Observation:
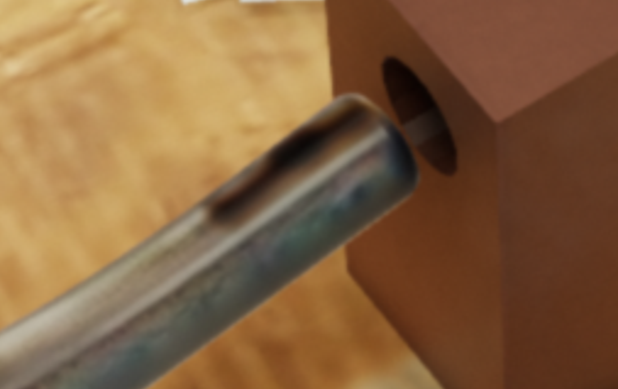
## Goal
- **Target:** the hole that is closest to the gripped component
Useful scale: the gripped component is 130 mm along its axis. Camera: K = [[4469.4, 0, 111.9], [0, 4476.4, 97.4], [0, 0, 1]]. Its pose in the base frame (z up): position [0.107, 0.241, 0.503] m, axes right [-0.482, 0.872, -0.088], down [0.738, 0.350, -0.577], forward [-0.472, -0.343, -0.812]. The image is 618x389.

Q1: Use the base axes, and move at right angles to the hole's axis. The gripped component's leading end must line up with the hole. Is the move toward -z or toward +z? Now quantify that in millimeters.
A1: +z, 0.4 mm
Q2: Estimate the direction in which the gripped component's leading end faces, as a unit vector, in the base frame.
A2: [-0.91, 0.42, 0.00]
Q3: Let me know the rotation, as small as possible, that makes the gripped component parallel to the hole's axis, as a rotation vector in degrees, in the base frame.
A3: [0, 0, -4]
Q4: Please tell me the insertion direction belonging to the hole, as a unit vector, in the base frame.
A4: [-0.88, 0.48, 0.00]
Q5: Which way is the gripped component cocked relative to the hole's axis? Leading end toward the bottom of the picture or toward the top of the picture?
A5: Up
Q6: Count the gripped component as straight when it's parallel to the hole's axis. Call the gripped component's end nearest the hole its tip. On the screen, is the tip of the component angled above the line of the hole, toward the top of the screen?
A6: Yes
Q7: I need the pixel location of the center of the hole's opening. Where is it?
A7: [419, 116]
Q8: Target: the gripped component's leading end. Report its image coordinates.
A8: [393, 134]
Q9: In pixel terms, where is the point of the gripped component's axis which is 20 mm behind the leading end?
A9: [253, 228]
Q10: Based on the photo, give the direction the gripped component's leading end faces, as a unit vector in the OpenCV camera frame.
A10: [0.80, -0.52, 0.29]
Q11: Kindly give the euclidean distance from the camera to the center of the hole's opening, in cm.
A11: 50.8 cm
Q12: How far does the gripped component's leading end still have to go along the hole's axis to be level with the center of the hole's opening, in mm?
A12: 3.7 mm
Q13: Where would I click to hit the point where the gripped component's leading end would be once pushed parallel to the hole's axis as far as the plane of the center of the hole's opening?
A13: [420, 119]
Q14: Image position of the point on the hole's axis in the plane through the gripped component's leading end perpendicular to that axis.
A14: [392, 132]
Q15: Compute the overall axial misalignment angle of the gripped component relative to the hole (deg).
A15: 4 degrees
